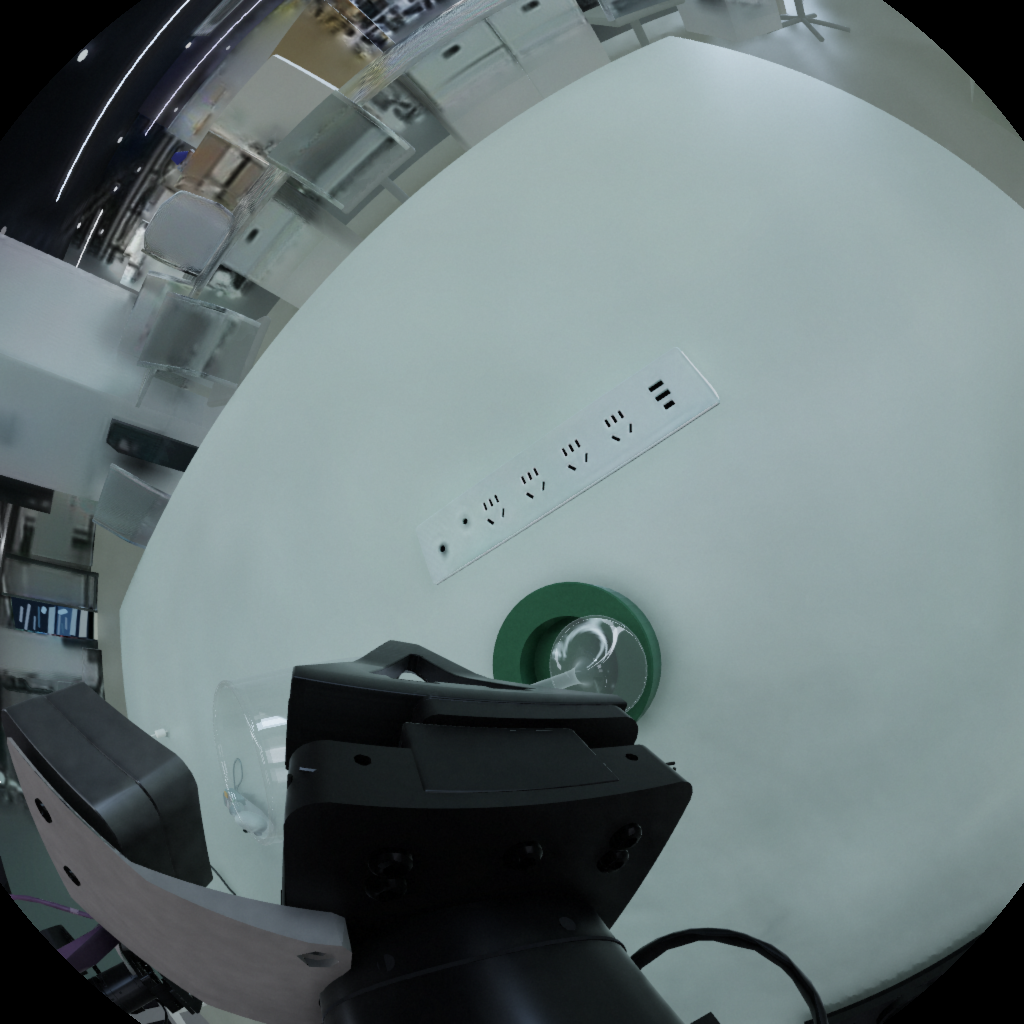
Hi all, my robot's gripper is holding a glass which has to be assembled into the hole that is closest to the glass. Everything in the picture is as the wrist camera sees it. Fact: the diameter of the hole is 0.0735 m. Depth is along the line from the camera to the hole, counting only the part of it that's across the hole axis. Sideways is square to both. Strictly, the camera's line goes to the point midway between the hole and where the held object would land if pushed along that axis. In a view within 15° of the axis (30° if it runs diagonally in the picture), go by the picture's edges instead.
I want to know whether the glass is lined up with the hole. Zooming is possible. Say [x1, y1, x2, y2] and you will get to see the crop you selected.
[440, 540, 770, 870]
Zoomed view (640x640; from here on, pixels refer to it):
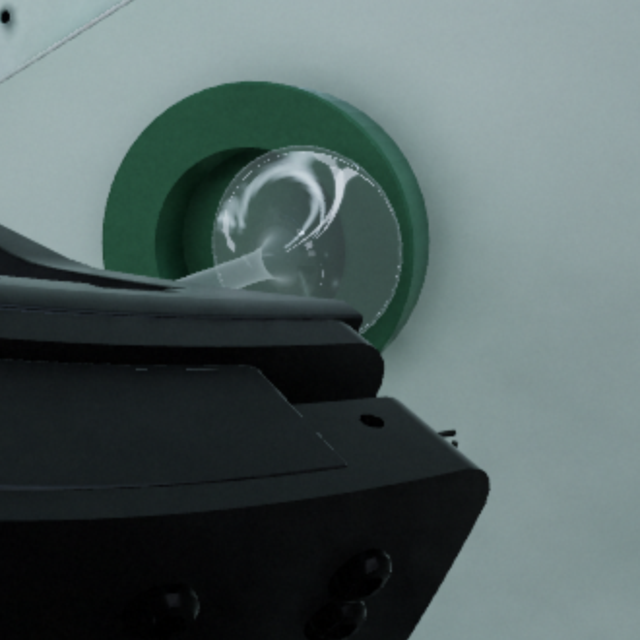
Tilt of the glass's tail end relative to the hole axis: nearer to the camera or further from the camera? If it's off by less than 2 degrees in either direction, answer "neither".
further
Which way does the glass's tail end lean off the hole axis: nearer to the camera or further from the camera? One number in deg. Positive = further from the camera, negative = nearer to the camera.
+8
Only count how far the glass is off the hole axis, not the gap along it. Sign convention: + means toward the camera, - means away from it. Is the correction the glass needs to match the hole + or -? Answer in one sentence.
The correction is -.
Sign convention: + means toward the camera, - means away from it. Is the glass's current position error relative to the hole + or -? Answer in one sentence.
The error is +.
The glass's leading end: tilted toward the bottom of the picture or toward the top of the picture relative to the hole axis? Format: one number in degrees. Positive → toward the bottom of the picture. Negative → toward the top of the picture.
-1
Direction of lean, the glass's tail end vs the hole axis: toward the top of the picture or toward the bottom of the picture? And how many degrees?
down, 1 degree
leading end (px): (305, 248)
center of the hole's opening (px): (245, 249)
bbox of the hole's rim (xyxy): [154, 147, 345, 348]
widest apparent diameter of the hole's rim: 202 px
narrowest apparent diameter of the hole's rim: 189 px
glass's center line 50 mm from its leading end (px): (223, 278)
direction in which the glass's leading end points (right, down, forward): [0.61, 0.13, 0.78]
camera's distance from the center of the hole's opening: 30.6 cm
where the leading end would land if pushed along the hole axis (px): (320, 242)
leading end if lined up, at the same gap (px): (227, 254)
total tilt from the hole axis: 8 degrees
